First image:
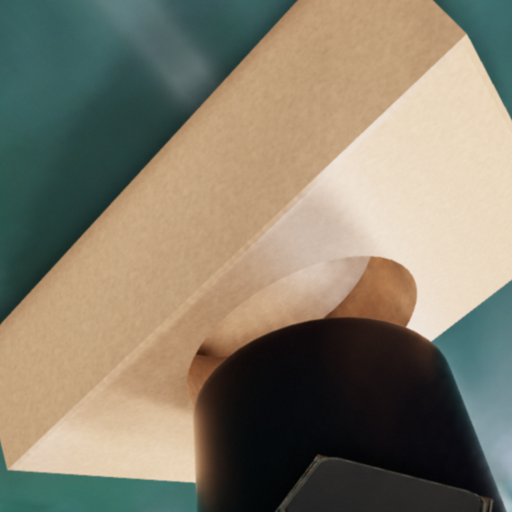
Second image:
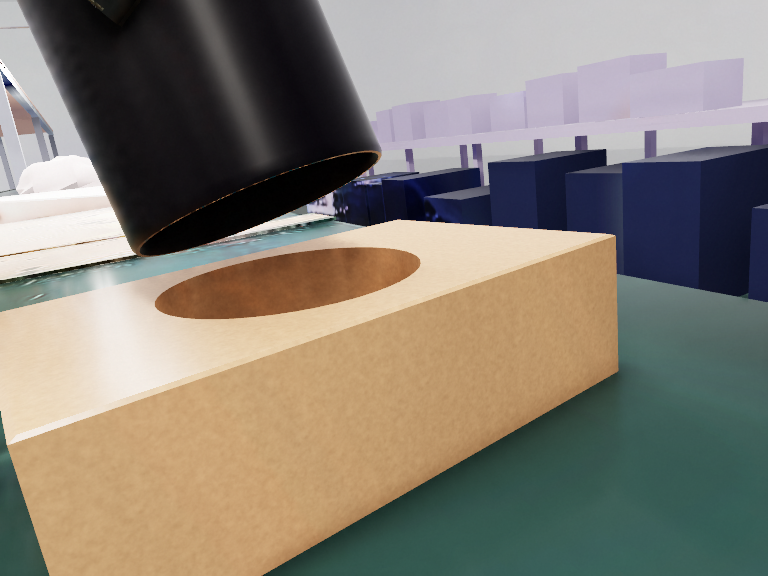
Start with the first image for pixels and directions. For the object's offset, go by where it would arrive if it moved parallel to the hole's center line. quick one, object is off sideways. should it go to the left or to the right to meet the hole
to the right
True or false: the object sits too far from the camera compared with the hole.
False
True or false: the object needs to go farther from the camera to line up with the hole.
True
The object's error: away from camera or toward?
Toward the camera.
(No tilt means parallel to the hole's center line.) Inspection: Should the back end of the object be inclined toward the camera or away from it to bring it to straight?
The back end should be inclined 14° away from the camera.
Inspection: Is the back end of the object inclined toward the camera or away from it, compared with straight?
The back end is inclined 14° toward the camera.
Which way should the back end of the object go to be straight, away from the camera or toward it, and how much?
Away from the camera, 14 degrees.
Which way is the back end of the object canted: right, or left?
It's canted left.
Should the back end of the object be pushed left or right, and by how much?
Right, 13°
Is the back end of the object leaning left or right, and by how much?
Left, 13°
